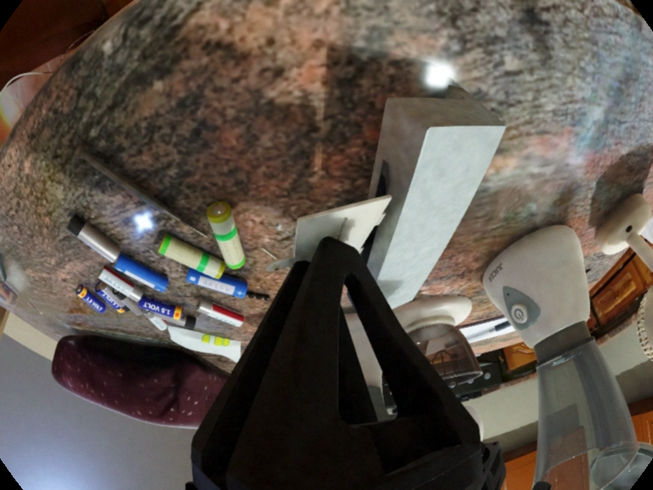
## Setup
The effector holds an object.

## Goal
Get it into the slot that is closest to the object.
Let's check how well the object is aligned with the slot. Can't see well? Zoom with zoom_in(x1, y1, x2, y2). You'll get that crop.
zoom_in(190, 120, 410, 340)
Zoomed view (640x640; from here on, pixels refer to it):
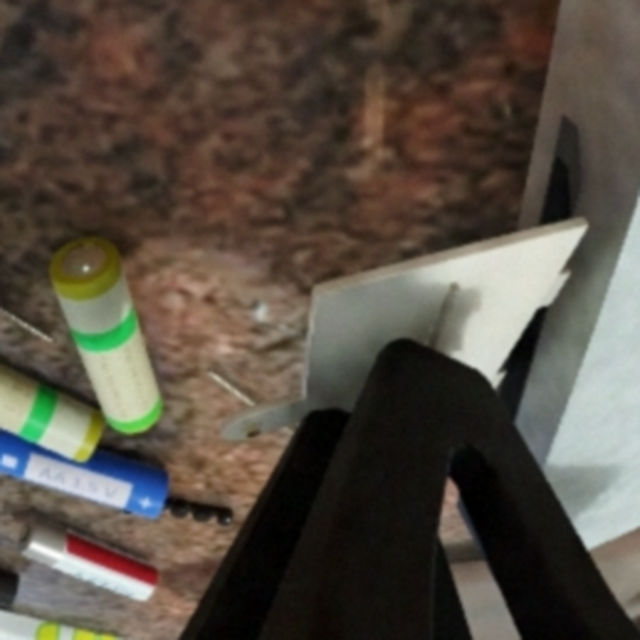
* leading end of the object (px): (526, 338)
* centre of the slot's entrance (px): (526, 333)
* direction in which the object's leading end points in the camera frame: [0.91, -0.28, 0.30]
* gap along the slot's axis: 1.5 mm
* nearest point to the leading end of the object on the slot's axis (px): (517, 336)
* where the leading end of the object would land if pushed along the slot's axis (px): (535, 335)
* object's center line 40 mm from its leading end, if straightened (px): (249, 422)
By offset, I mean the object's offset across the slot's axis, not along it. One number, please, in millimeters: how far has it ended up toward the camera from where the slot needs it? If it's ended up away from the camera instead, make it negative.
+2.6 mm
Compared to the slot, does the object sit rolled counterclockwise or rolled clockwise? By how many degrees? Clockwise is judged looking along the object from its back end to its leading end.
clockwise, 14°
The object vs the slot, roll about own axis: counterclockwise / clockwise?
clockwise
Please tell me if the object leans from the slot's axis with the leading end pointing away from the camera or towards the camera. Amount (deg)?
away, 1°
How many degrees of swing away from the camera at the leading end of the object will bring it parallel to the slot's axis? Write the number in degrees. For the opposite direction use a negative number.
-1
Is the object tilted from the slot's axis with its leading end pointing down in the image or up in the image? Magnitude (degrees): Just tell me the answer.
0°
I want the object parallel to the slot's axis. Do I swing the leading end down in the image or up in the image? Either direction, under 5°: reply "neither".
neither
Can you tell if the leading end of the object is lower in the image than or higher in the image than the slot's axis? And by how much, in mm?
lower, 0.7 mm
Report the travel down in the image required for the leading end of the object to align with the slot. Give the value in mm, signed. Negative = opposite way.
-0.7
